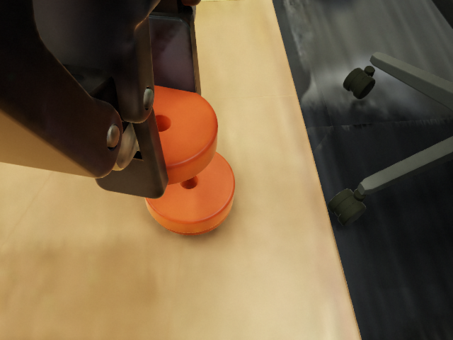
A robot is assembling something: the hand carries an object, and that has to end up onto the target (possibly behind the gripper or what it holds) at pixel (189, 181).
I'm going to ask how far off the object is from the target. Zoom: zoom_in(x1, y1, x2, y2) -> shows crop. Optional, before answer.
zoom_in(60, 70, 280, 290)
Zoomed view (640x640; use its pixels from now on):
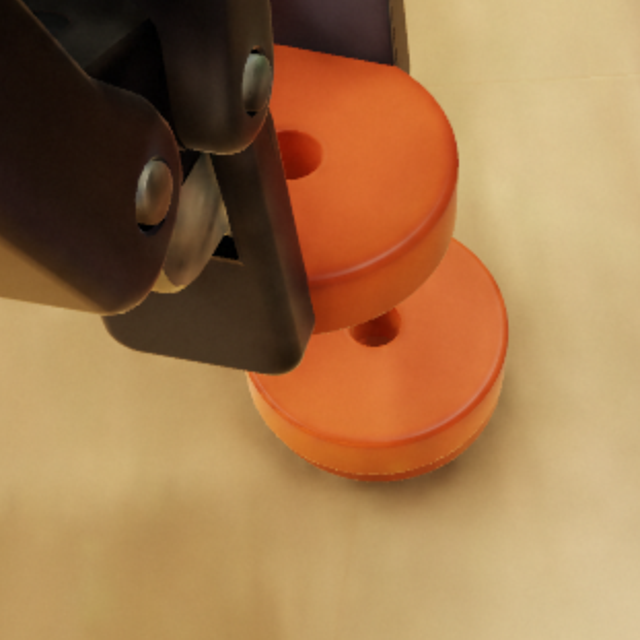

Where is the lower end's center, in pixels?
(298, 212)

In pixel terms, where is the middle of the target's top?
(375, 323)

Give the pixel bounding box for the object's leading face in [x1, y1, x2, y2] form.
[137, 100, 456, 341]

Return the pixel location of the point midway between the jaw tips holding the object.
(276, 210)

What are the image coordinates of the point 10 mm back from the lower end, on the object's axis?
(292, 153)

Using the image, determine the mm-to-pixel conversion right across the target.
7.3

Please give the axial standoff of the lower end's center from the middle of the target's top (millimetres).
30.3 mm

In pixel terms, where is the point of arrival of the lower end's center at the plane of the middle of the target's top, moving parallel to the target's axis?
(312, 342)

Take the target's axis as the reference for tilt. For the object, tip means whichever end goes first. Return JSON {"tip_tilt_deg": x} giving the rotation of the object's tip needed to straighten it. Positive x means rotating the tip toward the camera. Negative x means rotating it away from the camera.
{"tip_tilt_deg": -5}

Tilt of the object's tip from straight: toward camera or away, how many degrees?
Toward, 5°

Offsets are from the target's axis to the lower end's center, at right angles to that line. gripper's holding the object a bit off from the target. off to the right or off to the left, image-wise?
to the left

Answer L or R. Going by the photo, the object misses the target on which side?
L

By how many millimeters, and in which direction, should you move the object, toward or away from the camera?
2.3 mm away from the camera

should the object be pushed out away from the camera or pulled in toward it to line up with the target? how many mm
pushed out away from the camera, 2.3 mm
